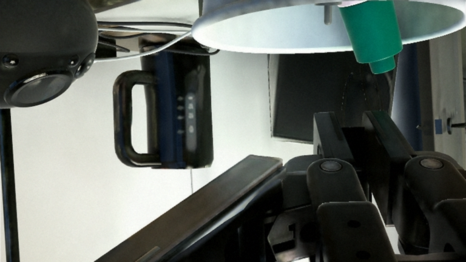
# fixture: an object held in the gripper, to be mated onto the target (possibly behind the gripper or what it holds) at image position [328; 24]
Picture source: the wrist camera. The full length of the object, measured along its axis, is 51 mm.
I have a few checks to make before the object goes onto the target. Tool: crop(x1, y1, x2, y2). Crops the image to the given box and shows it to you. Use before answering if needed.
crop(286, 0, 466, 180)
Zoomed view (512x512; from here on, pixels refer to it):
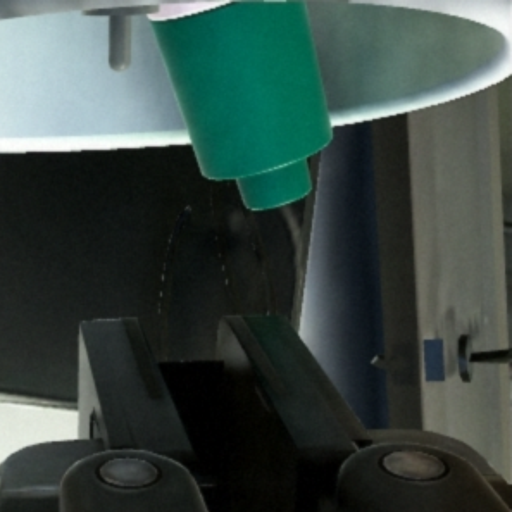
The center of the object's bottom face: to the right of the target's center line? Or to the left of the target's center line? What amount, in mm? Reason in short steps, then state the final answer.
Leading end at [176, 363], target at [120, 70]
Gap along the axis ≈ 34.9 mm
Pushed straight on, it lands at [162, 67]
Its miss has a component of 41.9 px to the right
Scale that way ≈ 8.69 px/mm
Offset = 41.9 / 8.69 = 4.8 mm
Answer: 4.8 mm right
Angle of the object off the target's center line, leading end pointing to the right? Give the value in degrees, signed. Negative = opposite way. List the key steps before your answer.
Leading end at [176, 363]
10 mm back along its center line: [179, 448]
If it were straight, that would be at [180, 448]
The difference has a component of 0.5 px to the left
At about 8.71 px/mm, that's 0.5 / 8.71 = 0.1 mm
Its back end leans asin(0.1 / 10) = 1° that way, so its leading end points to the right
Answer: +1
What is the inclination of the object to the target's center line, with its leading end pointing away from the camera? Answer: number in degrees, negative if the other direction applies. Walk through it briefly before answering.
If it were straight, the object would be seen about 91° from end-on
It's seen about 88° from end-on
Its back end leans 91 - 88 = 3° nearer to the camera, so its leading end points further from the camera
Answer: +3
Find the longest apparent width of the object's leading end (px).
107
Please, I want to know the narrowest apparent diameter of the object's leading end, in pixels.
5
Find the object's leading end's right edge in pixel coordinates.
[230, 361]
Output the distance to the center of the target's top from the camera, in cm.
17.2 cm
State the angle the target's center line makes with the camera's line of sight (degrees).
79
